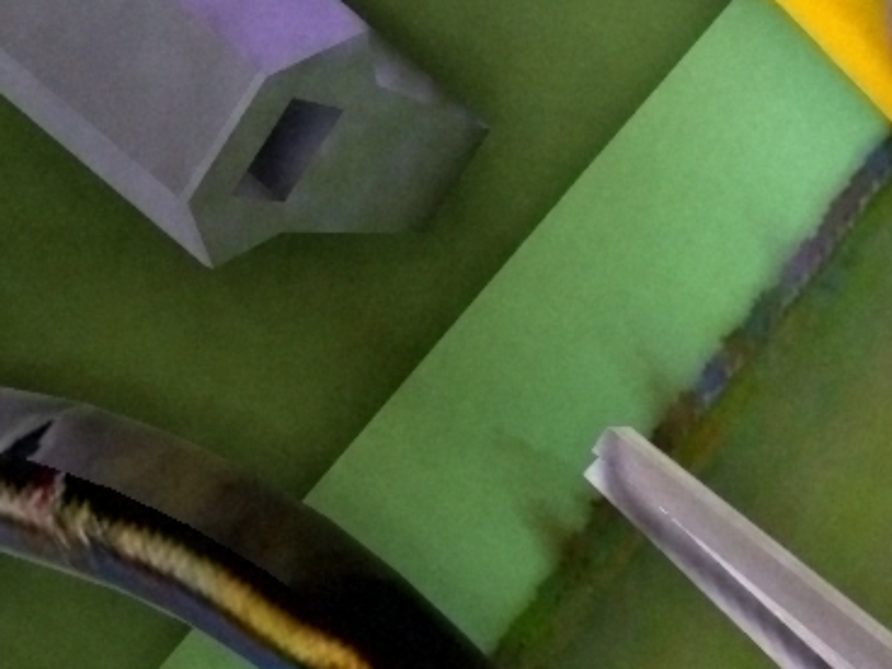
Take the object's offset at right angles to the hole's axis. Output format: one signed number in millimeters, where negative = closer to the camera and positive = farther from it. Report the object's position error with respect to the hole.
-10
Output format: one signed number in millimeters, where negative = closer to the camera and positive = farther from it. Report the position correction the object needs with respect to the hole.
10
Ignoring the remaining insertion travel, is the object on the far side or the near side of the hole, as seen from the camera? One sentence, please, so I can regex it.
It is on the near side.
